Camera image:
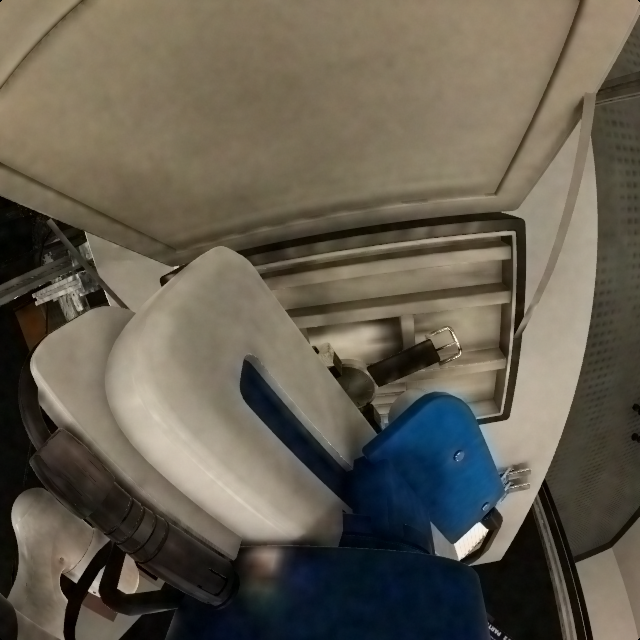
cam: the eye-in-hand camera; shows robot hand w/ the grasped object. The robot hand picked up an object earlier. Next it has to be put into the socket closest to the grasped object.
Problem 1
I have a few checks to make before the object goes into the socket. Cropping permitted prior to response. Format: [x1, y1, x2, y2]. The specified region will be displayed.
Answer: [260, 260, 450, 450]
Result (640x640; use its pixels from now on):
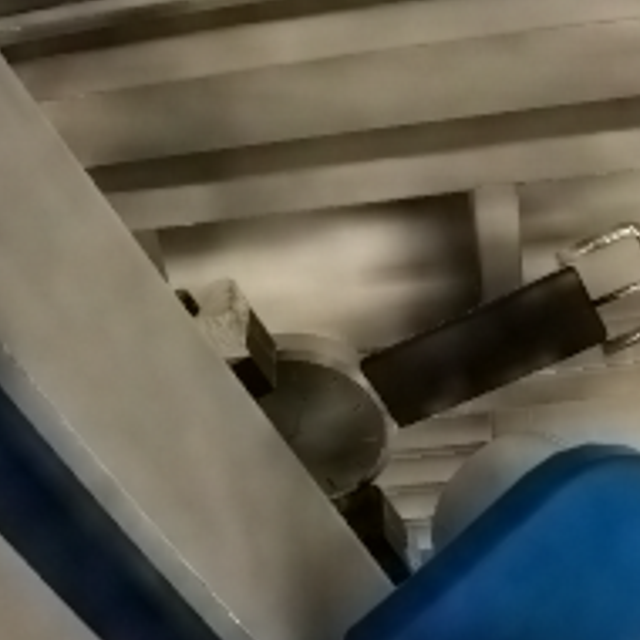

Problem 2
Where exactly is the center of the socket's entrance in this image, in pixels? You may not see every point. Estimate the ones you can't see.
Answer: (314, 308)

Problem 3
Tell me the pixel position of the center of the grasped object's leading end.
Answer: (300, 407)

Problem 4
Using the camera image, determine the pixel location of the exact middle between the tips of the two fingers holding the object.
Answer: (289, 428)

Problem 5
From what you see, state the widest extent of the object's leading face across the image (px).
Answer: 187 px

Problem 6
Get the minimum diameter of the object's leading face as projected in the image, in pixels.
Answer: 148 px

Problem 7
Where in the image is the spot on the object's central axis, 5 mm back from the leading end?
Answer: (297, 424)

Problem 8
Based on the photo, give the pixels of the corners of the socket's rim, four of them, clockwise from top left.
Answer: (128, 231), (473, 190), (490, 380), (175, 409)

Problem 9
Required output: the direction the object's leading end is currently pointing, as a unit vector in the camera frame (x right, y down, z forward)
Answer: [0.19, -0.43, 0.88]

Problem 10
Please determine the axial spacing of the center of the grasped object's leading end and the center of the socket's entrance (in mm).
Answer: 31 mm

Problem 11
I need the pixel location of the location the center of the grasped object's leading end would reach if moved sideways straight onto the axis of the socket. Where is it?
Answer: (304, 398)

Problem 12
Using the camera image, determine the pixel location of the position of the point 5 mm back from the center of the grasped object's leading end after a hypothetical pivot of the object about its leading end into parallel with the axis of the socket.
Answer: (298, 424)

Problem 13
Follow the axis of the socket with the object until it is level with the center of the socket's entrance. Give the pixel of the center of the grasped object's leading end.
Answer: (310, 317)
